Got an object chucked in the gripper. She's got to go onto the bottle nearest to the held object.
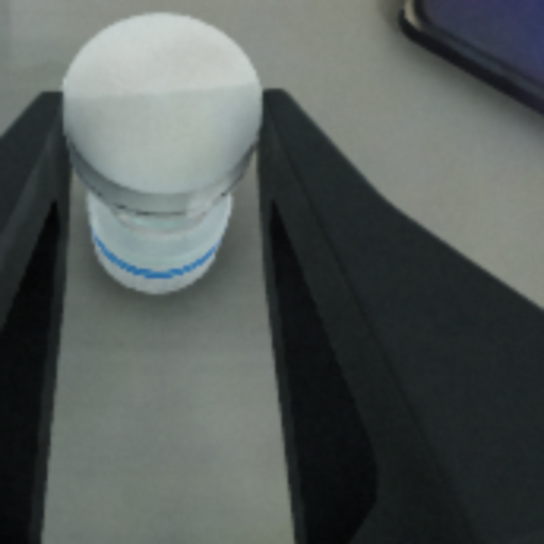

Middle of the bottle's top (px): [161, 183]
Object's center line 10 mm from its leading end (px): [162, 104]
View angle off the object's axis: 21°
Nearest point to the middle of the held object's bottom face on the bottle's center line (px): [167, 96]
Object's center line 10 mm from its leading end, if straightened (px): [162, 102]
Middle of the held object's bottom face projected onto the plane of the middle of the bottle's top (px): [155, 210]
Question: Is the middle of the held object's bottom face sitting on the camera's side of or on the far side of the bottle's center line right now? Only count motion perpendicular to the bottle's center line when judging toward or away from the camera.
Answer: Camera's side
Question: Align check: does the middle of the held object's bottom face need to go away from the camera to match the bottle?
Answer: Yes
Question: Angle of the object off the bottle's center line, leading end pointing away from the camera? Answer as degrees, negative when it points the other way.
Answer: 2
